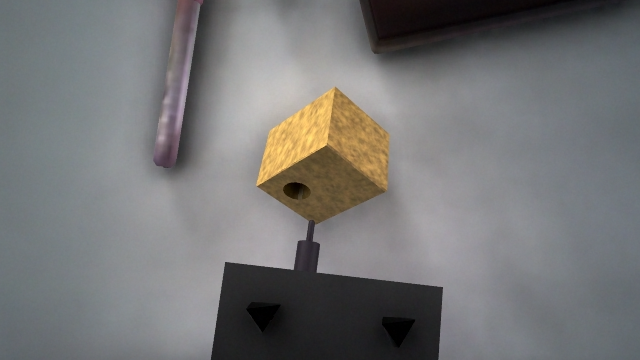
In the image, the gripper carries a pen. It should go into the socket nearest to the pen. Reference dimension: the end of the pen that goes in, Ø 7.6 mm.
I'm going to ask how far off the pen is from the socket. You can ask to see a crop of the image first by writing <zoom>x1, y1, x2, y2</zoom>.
<zoom>240, 150, 370, 280</zoom>
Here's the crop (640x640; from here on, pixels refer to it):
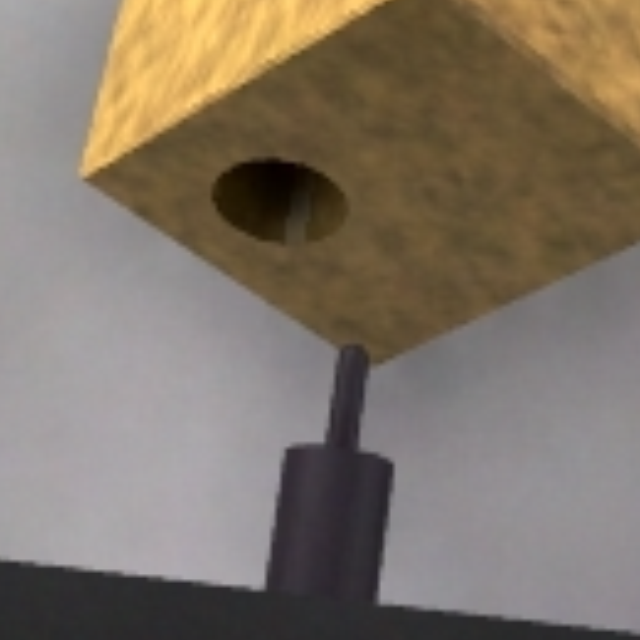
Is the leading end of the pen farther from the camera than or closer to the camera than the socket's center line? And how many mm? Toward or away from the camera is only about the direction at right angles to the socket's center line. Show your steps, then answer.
Leading end at [355, 343], socket at [279, 202]
Gap along the axis ≈ 10.7 mm
Pushed straight in, it lands at [374, 221]
Its miss has a component of 3.0 px farther from the camera
Scale that way ≈ 8.44 px/mm
Offset = 3.0 / 8.44 = 0.4 mm
Final answer: 0.4 mm farther
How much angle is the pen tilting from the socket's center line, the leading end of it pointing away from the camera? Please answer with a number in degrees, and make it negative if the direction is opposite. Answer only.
-19
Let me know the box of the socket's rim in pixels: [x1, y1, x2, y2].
[212, 159, 347, 244]
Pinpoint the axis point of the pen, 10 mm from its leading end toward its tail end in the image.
[335, 484]
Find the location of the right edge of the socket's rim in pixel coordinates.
[348, 213]
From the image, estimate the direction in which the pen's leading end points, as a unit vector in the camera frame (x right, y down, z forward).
[0.13, -0.93, 0.35]
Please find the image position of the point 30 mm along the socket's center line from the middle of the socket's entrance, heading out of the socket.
[213, 568]
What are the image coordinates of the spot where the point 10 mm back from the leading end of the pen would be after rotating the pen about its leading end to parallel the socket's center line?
[337, 466]
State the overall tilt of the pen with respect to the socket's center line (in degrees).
19
